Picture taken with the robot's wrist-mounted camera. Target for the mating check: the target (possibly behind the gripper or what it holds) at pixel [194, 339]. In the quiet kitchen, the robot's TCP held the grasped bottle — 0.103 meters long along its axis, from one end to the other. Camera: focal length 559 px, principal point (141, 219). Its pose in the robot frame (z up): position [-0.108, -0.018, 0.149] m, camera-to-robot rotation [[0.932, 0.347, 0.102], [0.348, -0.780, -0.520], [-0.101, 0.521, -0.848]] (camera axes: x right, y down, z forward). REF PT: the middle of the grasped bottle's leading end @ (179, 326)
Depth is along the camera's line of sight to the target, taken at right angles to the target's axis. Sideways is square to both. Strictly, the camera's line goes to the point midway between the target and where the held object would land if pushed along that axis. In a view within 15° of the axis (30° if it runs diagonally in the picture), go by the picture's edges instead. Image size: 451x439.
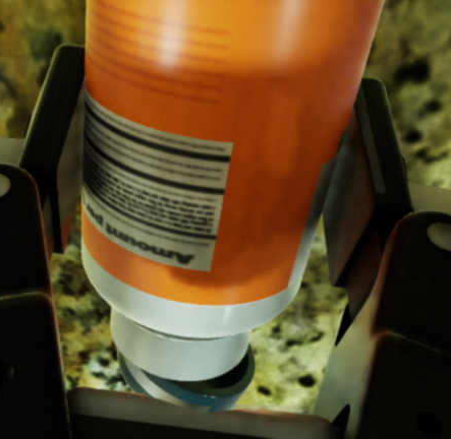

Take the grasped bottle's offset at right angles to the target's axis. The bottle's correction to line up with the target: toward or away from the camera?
Away
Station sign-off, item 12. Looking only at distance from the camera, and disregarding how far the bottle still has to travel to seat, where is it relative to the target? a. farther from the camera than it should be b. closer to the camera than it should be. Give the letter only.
b
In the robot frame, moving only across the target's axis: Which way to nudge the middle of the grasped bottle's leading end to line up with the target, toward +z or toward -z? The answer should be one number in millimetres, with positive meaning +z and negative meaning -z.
-18.1
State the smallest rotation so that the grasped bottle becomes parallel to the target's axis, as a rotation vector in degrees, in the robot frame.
[-1, 0, -16]
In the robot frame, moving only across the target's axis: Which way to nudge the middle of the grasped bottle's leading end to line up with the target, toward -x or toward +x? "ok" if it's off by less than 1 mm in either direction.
+x
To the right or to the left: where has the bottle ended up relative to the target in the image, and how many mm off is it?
To the left, 5.2 mm
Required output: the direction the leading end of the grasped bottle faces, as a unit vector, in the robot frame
[0.28, -0.96, -0.01]
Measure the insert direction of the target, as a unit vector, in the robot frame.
[0.00, -1.00, 0.00]
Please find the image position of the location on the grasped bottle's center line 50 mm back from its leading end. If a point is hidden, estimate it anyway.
(207, 145)
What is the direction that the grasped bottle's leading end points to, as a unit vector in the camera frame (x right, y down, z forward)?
[-0.08, 0.84, 0.54]
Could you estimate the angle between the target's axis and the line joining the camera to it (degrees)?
50 degrees
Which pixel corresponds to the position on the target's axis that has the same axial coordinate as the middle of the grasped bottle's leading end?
(220, 296)
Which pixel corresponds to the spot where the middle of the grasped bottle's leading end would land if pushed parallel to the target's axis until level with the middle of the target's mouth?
(153, 373)
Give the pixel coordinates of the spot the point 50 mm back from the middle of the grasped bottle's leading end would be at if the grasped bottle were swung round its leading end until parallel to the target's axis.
(273, 160)
